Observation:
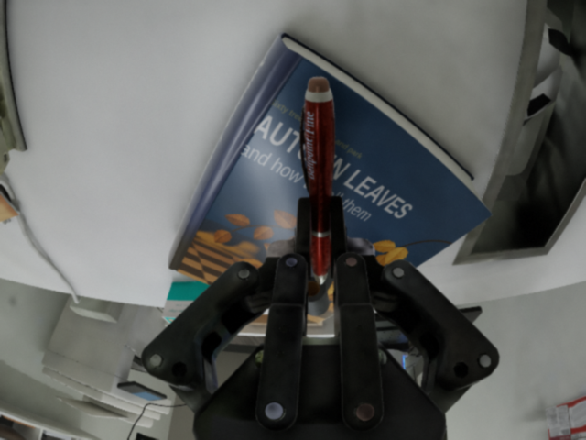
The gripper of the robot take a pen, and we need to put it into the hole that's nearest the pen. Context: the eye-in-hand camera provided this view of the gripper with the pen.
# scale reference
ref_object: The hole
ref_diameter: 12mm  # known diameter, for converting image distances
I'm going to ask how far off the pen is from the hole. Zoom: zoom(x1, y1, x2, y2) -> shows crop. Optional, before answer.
zoom(280, 230, 380, 330)
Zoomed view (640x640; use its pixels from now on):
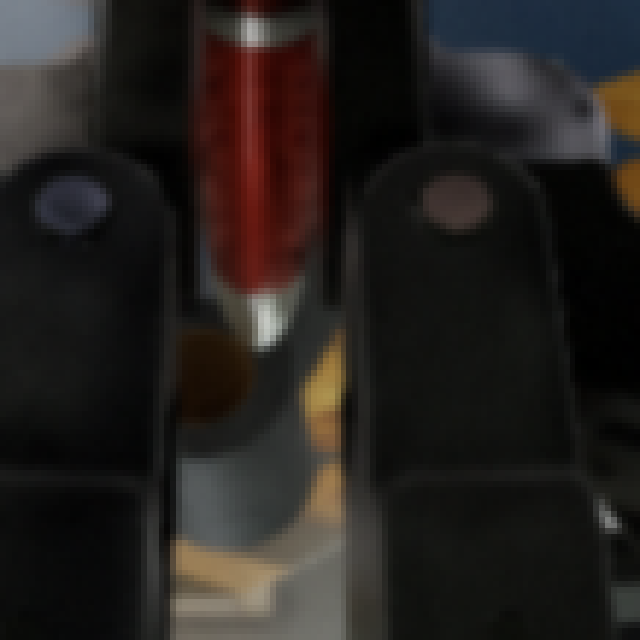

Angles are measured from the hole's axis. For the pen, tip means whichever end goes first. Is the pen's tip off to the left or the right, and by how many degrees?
The left, 8°

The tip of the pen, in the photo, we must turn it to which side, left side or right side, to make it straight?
right

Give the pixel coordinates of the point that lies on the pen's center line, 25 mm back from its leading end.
[258, 196]

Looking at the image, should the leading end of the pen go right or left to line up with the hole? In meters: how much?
0.0074 m left

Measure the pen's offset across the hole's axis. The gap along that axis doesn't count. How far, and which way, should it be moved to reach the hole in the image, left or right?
7.4 mm left

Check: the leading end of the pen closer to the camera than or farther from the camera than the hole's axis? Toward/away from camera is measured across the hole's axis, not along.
closer

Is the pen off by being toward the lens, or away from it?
Toward the lens, 4.0 mm.

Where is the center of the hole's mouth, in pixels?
[199, 376]

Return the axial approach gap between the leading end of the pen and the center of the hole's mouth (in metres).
0.0111

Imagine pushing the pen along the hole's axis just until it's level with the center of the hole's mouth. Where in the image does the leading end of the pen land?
[270, 387]

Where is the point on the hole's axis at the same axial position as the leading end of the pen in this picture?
[183, 325]

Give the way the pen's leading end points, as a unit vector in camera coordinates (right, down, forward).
[0.07, 0.71, 0.70]

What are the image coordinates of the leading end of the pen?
[257, 336]
